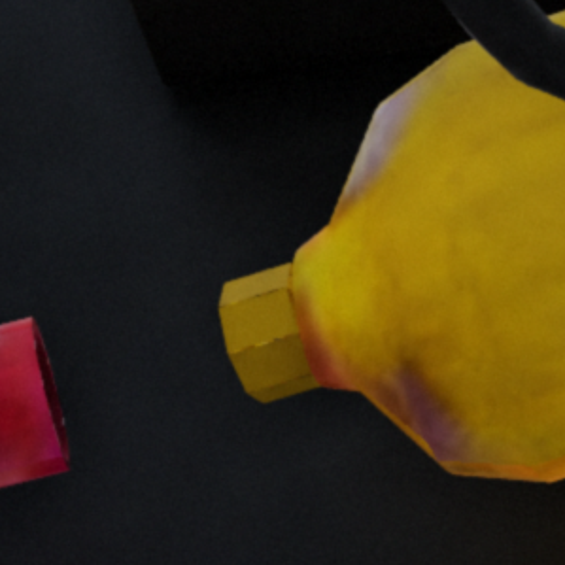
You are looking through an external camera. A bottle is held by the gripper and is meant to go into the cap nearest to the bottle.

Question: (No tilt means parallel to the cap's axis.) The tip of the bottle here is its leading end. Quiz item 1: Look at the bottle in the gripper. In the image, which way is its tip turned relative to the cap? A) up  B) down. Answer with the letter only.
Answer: B
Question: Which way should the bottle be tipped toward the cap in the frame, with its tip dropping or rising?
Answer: rising
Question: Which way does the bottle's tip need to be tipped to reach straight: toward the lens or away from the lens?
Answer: Toward the lens, by 15°.
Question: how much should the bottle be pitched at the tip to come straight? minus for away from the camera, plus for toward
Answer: +15°
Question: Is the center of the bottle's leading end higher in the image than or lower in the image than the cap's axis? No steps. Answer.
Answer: higher
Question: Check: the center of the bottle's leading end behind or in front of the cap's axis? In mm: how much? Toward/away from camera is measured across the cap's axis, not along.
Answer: Can't tell exactly from this view: somewhere between 8.0 mm in front and 4.0 mm behind. I'd look again from closer, or from another side.
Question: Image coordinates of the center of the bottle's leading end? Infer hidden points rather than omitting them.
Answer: (244, 343)
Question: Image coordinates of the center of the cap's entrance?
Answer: (49, 394)
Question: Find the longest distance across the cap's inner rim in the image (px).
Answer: 136
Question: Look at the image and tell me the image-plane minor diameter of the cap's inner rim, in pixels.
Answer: 12
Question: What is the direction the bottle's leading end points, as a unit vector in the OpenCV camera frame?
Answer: [-0.90, 0.29, 0.32]
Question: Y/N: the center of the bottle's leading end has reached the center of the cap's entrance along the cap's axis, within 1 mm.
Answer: no
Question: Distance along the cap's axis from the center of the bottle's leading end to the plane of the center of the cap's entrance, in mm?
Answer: 24.6 mm
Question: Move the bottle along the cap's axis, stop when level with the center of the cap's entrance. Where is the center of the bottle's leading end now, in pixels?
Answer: (47, 388)
